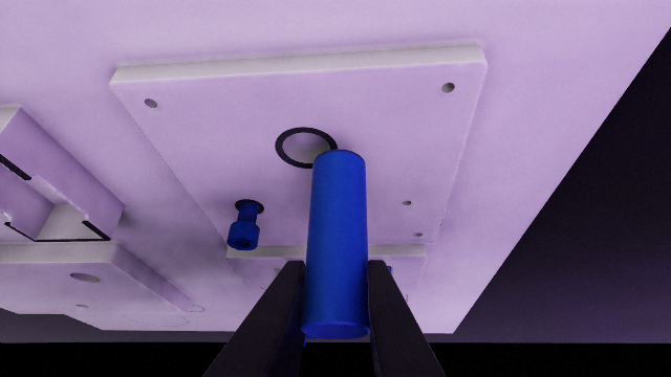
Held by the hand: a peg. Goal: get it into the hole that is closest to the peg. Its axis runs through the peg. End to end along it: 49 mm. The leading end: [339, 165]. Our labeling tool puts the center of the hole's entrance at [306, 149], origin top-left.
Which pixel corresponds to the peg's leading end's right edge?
[365, 166]

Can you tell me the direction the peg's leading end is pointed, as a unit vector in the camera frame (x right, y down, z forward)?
[0.02, -0.82, 0.57]

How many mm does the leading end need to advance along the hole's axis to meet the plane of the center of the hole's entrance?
15 mm

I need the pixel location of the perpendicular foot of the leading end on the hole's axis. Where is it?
[303, 183]

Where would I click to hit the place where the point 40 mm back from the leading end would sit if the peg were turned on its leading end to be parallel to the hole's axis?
[335, 292]

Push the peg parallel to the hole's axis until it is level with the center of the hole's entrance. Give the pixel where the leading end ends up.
[340, 130]

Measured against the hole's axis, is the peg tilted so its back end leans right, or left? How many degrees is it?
0°

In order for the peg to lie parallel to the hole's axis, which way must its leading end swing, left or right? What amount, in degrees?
0°

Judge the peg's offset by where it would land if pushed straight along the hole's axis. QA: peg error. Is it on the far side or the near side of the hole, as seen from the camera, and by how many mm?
Near side, 11 mm

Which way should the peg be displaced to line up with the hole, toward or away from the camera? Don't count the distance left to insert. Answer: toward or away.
away
